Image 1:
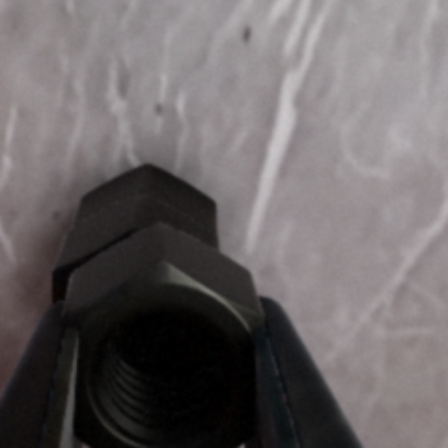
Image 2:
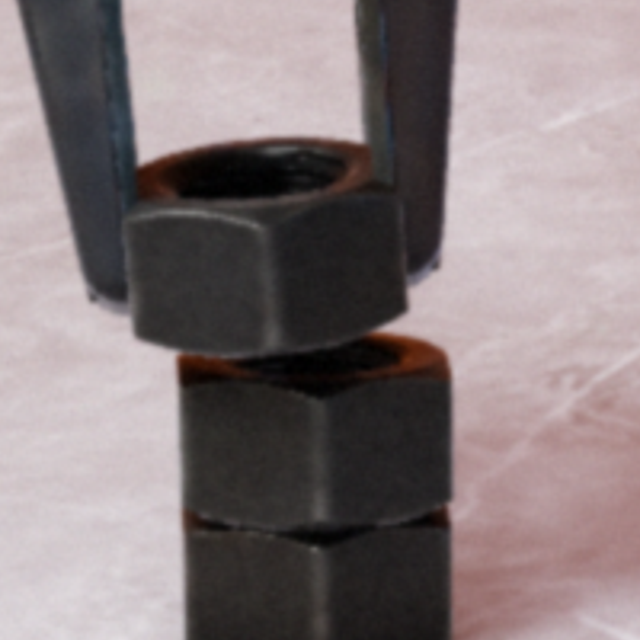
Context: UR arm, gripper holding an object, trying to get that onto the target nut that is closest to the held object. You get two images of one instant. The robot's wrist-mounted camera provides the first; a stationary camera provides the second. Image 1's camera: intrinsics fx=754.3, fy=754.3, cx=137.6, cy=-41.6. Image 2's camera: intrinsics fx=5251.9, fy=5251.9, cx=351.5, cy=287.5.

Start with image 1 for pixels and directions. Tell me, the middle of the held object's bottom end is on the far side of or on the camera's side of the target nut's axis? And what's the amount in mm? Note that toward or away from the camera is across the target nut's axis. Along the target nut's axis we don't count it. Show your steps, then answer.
Image 1: leading end at x=161, y=318, target nut at x=135, y=323
Image 2: leading end at x=269, y=316, target nut at x=312, y=354
Let g be the gap along the axis, d the offset away from image 1's camera, and s the offset to the right in image 1
s ≈ 3.4 mm
In image 1 it looks -1.1 mm out along the axis: 0.57 g + 0.82 d - 0.02 s = -1.1
In image 2 it looks 3.3 mm out along the axis: 0.98 g + 0.2 d + 0.01 s = 3.3
Solving: g = 4.2 mm, d = -4.2 mm
Answer: 4.2 mm to the camera's side
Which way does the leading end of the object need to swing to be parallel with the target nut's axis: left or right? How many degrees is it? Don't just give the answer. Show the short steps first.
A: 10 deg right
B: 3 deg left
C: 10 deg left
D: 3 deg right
Leading end at x=161, y=318
10 mm back along its center line: x=163, y=363
If it were straight, that would be at x=156, y=371
The difference has a component of 5.4 px right
At about 8.5 px/mm, that's 5.4 / 8.5 = 0.6 mm
Its back end leans asin(0.6 / 10) = 3° that way, so its leading end points left
Answer: D
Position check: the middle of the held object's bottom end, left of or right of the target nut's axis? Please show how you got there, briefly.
Leading end at x=161, y=318, target nut at x=135, y=323
Gap along the axis ≈ 4.1 mm
Pushed straight on, it lands at x=163, y=299
Its miss has a component of 24.9 px right
Scale that way ≈ 7.3 px/mm
Offset = 24.9 / 7.3 = 3.4 mm
Answer: Right
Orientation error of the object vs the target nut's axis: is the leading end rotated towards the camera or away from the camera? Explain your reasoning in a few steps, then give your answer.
Leading end at x=161, y=318
10 mm back along its center line: x=163, y=363
If it were straight, that would be at x=156, y=371
The difference has a component of 7.8 px towards the camera
At about 7.63 px/mm, that's 7.8 / 7.63 = 1.0 mm
Its back end leans asin(1.0 / 10) = 6° that way, so its leading end points away from the camera
Answer: Away
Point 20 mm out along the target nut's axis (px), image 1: x=119, y=435
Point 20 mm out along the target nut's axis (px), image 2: x=309, y=126
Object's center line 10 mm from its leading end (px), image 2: x=259, y=204
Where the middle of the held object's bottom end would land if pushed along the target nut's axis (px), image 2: x=269, y=364
